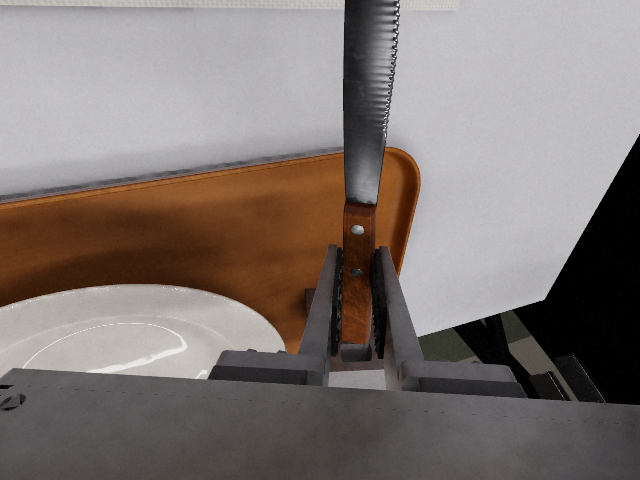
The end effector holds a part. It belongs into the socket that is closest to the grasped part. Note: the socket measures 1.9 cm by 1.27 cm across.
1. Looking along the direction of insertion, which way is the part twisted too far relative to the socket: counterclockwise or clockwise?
clockwise
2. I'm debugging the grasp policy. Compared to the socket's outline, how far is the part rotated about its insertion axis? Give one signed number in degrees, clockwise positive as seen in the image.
17°
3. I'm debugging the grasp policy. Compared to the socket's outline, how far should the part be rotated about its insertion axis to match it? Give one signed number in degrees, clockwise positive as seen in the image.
-17°
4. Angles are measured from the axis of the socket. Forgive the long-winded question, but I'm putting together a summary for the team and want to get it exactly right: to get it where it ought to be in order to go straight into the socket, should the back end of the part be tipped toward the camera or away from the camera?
Away
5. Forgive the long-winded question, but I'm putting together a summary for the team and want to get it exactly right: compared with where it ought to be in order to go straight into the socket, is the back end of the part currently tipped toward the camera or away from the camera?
Toward
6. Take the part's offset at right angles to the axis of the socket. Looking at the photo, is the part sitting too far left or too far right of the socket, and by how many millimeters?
Too far left, 1.5 mm
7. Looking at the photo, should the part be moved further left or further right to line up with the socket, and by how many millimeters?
Further right, 1.5 mm
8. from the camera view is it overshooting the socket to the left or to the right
to the left
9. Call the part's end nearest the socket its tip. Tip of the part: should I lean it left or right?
Left.
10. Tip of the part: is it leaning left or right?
Right.
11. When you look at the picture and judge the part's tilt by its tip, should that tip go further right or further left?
The tip should go further left.
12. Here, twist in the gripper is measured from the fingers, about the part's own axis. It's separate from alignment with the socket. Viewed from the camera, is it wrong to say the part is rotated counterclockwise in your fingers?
Yes
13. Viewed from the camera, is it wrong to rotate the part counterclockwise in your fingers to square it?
No
